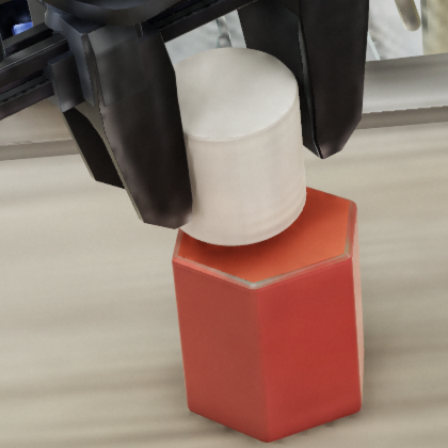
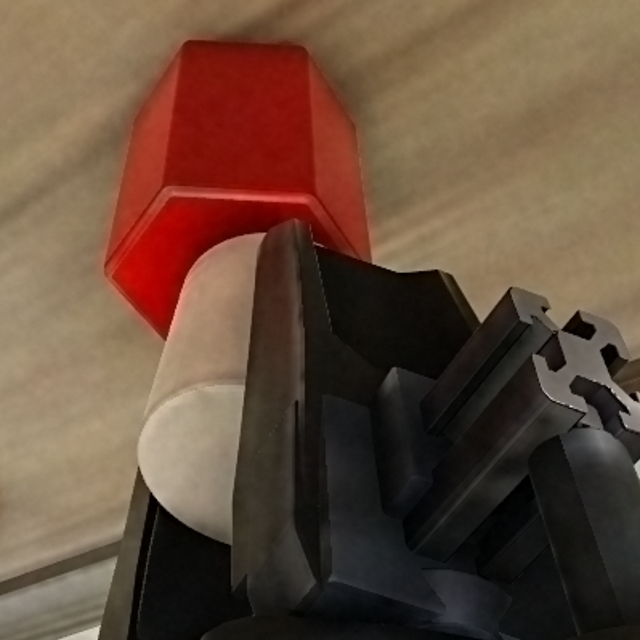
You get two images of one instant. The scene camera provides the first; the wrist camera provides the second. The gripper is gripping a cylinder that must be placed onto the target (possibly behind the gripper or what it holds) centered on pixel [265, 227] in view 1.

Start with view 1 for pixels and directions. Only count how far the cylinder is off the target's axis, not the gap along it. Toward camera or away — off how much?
3.1 mm away from the camera.
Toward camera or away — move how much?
3.1 mm toward the camera.
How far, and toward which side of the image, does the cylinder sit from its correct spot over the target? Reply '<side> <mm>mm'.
left 5.3mm
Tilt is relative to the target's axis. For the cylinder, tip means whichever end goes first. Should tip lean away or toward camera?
toward
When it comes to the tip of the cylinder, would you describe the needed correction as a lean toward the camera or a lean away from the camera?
Toward
